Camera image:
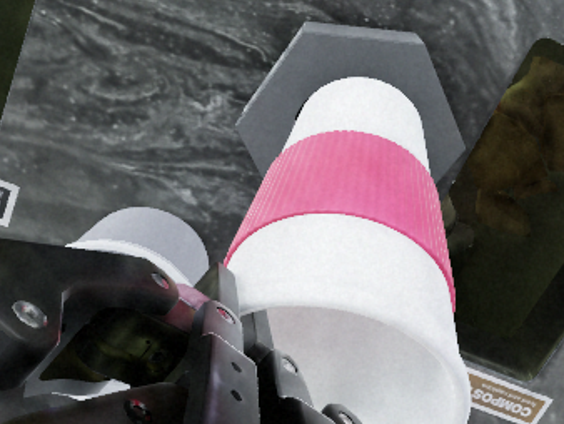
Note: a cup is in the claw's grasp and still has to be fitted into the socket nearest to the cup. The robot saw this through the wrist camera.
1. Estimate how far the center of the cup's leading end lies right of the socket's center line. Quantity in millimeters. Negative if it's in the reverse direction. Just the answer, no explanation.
5

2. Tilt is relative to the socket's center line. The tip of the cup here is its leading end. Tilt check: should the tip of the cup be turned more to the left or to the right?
left

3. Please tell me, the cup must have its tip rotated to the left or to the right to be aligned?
To the left.

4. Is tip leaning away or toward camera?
toward

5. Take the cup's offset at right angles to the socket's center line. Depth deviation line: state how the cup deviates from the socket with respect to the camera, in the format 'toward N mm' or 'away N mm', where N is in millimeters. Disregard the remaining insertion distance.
toward 13 mm
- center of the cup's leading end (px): (359, 131)
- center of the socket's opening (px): (351, 137)
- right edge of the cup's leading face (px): (421, 129)
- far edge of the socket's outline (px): (357, 191)
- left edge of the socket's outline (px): (292, 144)
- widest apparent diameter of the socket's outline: 119 px
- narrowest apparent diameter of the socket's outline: 112 px
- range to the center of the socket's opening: 34.3 cm
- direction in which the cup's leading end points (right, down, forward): [0.11, -0.52, 0.85]

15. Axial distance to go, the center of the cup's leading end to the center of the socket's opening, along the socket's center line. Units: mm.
Hard to tell at this size: roughly 11 to 47 mm. A closer look would settle it.
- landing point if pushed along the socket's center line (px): (357, 116)
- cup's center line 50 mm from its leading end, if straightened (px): (364, 165)
